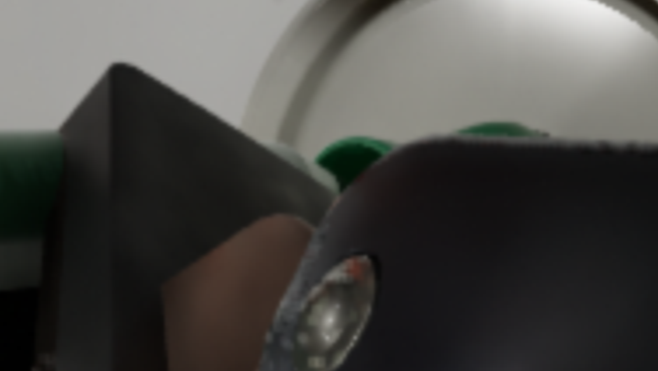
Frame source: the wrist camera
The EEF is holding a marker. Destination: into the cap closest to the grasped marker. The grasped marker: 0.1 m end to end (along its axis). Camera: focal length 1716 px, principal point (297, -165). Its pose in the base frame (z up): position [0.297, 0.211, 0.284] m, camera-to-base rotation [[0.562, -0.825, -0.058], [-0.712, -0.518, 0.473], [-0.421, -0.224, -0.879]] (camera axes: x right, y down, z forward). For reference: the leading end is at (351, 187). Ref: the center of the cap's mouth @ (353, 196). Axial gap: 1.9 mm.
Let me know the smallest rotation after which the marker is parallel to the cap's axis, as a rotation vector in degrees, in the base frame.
[2, 6, 0]
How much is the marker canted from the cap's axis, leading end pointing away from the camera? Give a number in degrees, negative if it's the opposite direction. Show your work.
If it were straight, the marker would be seen about 23° from end-on
It's seen about 28° from end-on
Its rear end leans 28 - 23 = 5° away from the camera, so its leading end points toward the camera
Answer: -5
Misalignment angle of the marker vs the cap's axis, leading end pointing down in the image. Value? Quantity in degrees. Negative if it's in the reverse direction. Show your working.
Leading end at (351, 187)
30 mm back along its center line: (160, 199)
If it were straight, that would be at (191, 169)
The difference has a component of 33.3 px down in the image
At about 13.76 px/mm, that's 33.3 / 13.76 = 2.4 mm
Its rear end leans asin(2.4 / 30) = 5° that way, so its leading end points up in the image
Answer: -5
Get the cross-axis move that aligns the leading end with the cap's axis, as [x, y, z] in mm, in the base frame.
[-0.9, 0.0, 0.0]
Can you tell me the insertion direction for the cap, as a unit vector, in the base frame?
[0.00, 0.00, -1.00]
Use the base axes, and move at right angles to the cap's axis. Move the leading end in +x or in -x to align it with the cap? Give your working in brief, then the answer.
Move down in the image ≈ 0.8 mm, along [-0.85, -0.53, 0.00]
Move away from the camera ≈ 0.5 mm, along [-0.53, 0.85, 0.00]
x: 0.8 × -0.85 + 0.5 × -0.53 = -0.9 mm
Answer: -x
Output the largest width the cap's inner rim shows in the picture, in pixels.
105 px
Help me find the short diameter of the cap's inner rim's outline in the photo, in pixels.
94 px
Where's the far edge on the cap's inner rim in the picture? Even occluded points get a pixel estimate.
(306, 191)
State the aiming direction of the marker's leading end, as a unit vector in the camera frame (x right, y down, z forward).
[0.50, 0.14, 0.85]
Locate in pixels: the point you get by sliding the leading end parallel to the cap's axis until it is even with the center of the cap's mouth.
(359, 188)
